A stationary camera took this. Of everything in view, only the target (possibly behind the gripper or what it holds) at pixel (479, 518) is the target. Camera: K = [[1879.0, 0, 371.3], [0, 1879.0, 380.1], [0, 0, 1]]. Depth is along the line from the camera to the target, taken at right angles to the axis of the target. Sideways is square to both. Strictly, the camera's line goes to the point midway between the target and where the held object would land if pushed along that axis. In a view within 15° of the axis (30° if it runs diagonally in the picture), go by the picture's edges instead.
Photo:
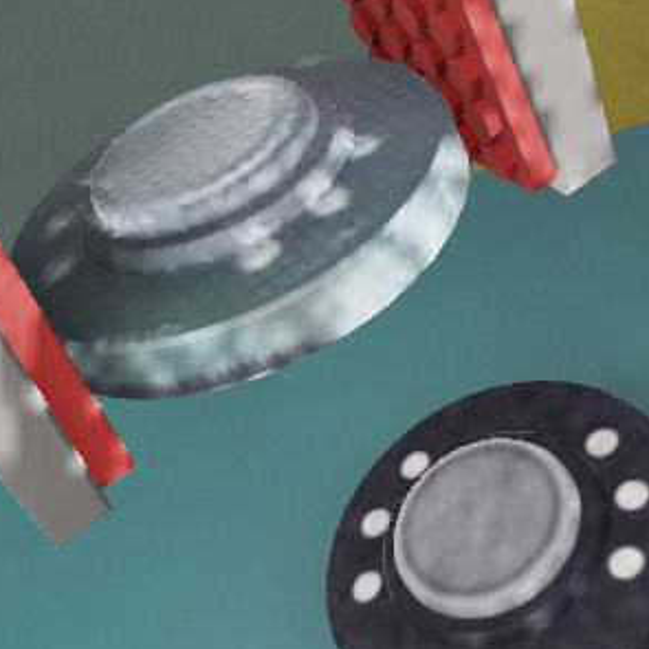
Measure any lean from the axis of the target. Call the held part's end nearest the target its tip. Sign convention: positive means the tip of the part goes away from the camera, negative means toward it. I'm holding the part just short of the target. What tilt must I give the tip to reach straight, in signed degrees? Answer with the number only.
11
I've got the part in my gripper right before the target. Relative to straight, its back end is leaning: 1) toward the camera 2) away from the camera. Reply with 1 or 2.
2
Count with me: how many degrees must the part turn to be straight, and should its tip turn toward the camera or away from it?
11 degrees, away from the camera.
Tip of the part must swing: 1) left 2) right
2
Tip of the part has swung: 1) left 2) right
1
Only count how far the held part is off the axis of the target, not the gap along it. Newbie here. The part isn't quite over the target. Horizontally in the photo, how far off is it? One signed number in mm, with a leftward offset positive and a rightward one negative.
+1 mm
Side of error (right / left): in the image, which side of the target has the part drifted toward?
Left
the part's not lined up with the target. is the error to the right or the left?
to the left
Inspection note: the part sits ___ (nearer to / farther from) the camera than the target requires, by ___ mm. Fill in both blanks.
Farther from, 4 mm
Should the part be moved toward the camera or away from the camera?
toward the camera
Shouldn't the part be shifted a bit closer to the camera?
Yes
